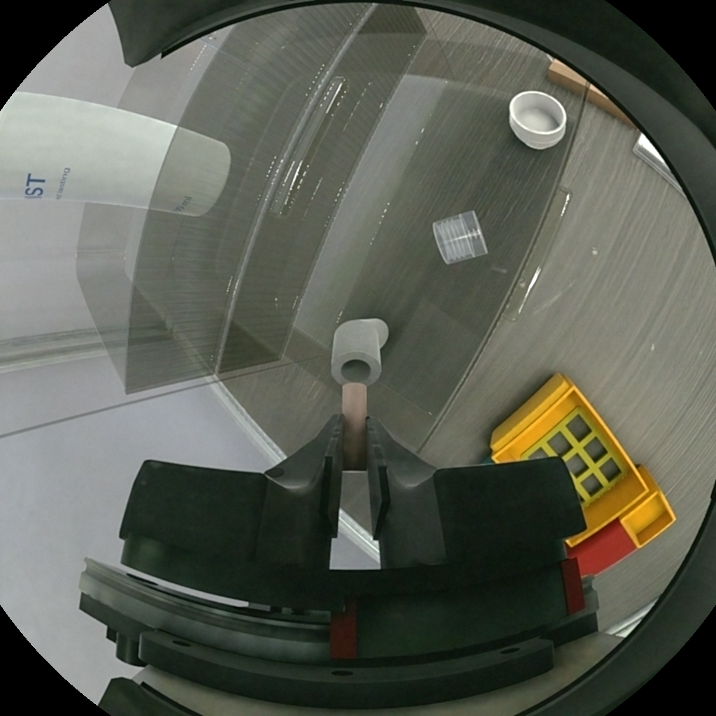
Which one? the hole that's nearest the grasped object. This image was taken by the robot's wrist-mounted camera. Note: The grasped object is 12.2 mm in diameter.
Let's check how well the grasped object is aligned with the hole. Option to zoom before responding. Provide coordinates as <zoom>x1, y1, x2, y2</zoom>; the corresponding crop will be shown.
<zoom>280, 320, 420, 460</zoom>
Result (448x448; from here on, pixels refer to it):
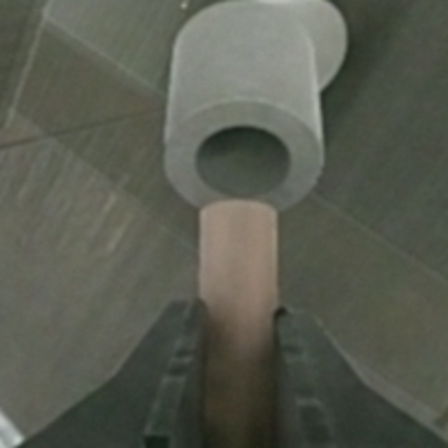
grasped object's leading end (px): [238, 213]
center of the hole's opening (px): [243, 162]
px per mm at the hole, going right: 5.7
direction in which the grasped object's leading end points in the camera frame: [0.00, -0.91, 0.42]
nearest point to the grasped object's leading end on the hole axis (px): [242, 215]
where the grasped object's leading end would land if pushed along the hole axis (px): [239, 160]
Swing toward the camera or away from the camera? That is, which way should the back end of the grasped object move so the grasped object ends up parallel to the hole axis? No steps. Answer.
toward
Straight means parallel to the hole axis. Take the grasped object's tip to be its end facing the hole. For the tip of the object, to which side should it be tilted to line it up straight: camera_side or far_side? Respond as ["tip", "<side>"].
["tip", "far_side"]
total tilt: 25°
